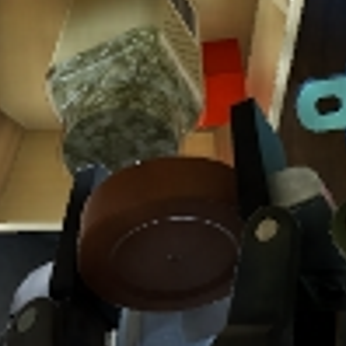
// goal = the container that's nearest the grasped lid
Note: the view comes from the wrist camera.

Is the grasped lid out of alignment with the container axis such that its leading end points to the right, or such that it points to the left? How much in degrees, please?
Left, 1.6 deg

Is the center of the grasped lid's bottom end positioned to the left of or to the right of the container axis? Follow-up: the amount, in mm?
Right, 15.2 mm

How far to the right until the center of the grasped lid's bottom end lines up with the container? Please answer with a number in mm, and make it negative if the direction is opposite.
-15.2

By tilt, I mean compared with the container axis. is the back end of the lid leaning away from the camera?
yes

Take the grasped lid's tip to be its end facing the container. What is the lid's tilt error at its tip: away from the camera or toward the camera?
The tip is off by 3.1° toward the camera.

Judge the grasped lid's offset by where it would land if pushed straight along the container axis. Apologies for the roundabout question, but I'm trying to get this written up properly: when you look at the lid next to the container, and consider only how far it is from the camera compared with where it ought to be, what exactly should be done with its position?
Move it farther from the camera

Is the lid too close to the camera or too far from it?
Too close
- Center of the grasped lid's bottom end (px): (173, 217)
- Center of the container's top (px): (121, 156)
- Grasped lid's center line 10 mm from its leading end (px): (174, 254)
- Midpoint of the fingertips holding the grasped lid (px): (181, 150)
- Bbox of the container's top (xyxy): [57, 107, 182, 199]
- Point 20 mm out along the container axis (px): (114, 212)
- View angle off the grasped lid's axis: 53.6 deg
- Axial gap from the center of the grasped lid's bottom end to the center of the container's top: 27.9 mm
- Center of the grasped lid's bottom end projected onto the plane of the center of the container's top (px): (174, 137)
